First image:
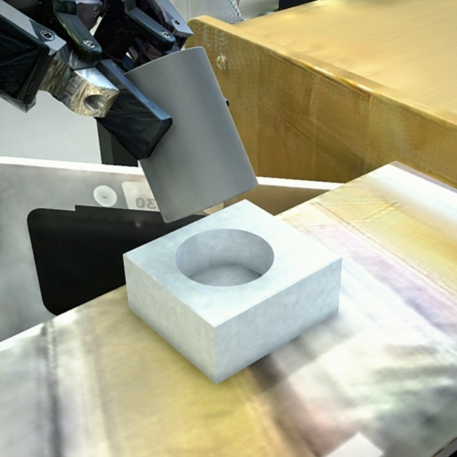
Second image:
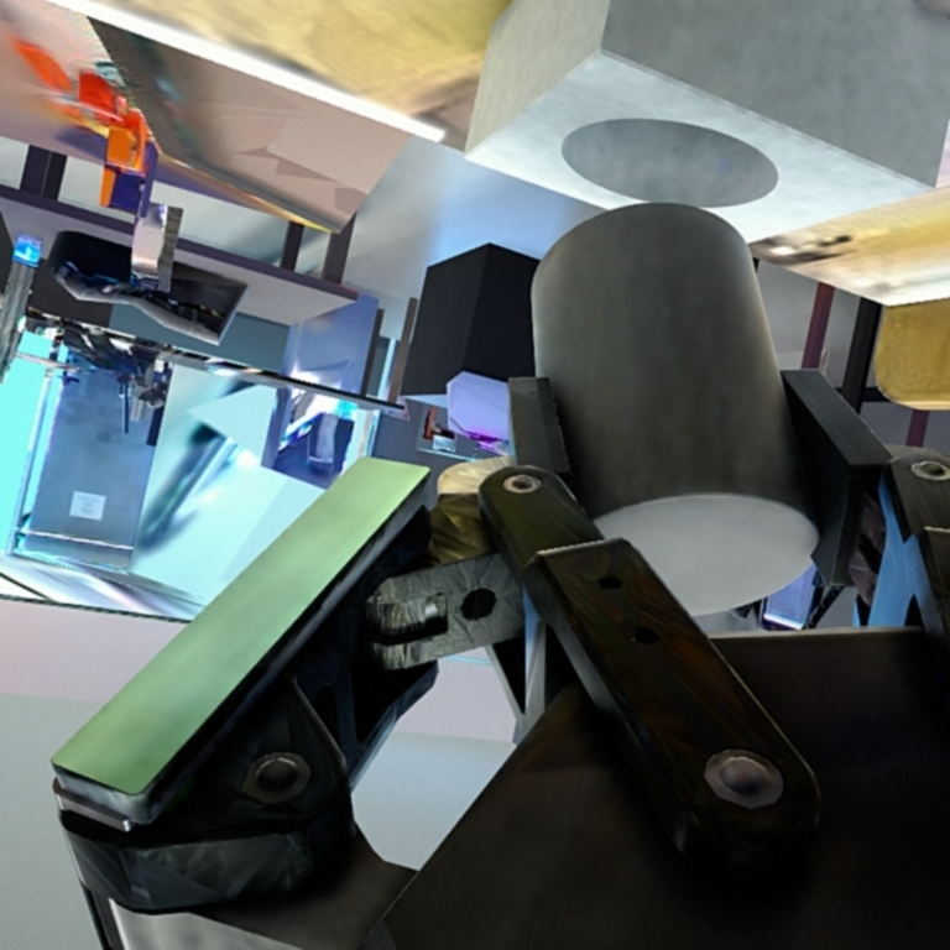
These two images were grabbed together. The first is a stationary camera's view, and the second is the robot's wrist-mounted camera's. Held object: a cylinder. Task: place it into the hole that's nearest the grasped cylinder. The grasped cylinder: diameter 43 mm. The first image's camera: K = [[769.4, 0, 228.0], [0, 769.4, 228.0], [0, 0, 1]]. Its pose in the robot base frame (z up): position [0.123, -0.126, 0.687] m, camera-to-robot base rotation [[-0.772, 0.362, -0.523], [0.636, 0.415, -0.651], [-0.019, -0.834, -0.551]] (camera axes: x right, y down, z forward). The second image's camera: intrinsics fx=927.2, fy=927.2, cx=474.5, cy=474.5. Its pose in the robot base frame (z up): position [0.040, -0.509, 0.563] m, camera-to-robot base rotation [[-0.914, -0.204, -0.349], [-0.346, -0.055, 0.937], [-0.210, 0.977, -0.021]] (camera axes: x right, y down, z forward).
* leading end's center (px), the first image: [211, 203]
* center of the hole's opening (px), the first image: [224, 255]
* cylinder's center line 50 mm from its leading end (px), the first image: [166, 92]
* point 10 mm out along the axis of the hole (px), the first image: [223, 237]
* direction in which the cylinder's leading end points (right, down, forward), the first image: [0.38, 0.92, 0.10]
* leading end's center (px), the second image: [640, 286]
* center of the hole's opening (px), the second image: [667, 167]
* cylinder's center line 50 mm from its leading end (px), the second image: [672, 503]
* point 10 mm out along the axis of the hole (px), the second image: [657, 215]
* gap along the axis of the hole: 26.2 mm
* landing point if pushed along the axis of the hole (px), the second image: [667, 157]
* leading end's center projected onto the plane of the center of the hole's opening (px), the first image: [213, 254]
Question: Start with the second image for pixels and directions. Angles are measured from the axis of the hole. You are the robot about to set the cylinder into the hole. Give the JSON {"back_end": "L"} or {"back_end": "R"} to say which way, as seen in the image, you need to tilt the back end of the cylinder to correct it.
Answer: {"back_end": "L"}
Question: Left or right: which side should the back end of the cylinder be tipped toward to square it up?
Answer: Left
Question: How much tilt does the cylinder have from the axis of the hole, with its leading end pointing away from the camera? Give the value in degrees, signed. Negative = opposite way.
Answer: 31
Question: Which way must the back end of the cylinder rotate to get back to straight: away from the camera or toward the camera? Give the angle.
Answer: Away from the camera, 31°
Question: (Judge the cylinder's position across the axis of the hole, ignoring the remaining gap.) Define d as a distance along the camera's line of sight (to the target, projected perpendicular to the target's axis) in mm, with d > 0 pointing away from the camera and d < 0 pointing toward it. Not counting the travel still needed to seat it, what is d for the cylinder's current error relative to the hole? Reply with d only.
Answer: -5.0
